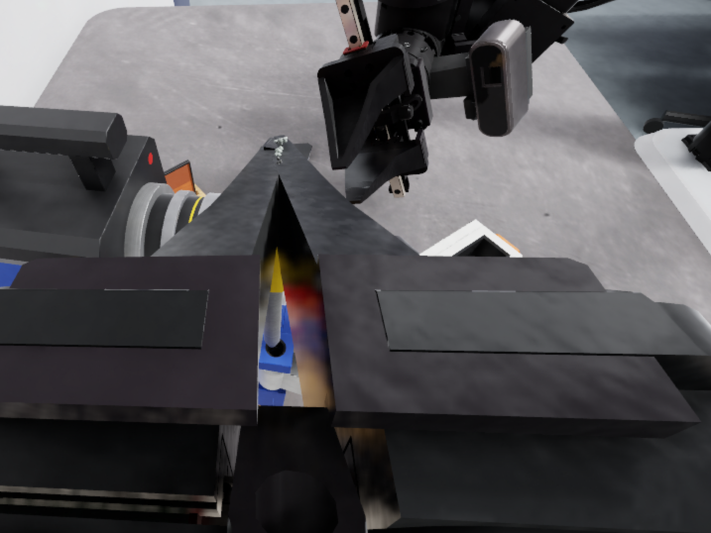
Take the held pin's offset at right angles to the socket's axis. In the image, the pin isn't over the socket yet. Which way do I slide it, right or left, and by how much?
Right, 1.8 mm

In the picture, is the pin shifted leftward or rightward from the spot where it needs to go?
It's shifted leftward.

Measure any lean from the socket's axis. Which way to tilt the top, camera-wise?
Toward the camera.
